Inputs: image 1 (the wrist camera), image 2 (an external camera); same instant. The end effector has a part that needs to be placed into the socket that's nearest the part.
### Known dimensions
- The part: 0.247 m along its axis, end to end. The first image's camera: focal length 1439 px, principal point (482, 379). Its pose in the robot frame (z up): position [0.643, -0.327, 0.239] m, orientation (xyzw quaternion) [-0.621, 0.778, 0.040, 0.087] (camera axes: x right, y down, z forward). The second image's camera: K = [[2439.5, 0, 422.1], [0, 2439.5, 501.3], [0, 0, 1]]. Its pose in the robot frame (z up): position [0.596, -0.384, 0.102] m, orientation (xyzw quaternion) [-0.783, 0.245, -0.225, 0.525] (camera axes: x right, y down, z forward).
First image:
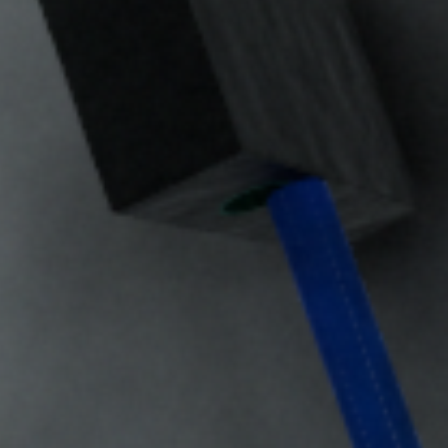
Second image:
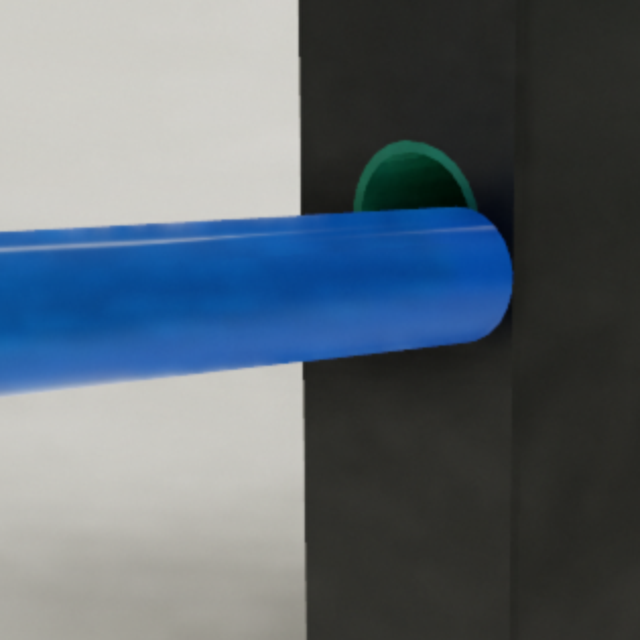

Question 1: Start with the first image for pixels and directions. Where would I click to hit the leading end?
(296, 193)
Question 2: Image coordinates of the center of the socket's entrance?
(257, 198)
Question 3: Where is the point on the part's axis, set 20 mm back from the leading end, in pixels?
(349, 336)
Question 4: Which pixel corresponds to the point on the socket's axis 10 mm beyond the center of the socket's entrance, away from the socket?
(283, 271)
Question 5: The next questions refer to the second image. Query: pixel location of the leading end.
(459, 275)
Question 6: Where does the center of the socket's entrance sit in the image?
(415, 225)
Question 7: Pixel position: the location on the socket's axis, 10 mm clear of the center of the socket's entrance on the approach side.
(295, 245)
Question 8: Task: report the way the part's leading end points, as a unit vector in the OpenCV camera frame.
[0.66, -0.13, 0.74]
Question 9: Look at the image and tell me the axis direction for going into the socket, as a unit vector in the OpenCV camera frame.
[0.68, -0.19, 0.70]
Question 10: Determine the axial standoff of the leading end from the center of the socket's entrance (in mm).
1
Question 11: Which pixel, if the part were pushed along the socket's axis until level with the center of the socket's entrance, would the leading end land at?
(469, 273)
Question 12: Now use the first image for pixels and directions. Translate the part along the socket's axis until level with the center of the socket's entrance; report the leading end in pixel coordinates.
(294, 187)
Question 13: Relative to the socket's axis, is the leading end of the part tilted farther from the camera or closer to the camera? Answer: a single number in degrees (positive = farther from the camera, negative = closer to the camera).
5
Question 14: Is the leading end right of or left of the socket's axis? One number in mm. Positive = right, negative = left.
5
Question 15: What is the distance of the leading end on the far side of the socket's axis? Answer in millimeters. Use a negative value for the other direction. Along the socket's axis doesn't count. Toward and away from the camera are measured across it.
1
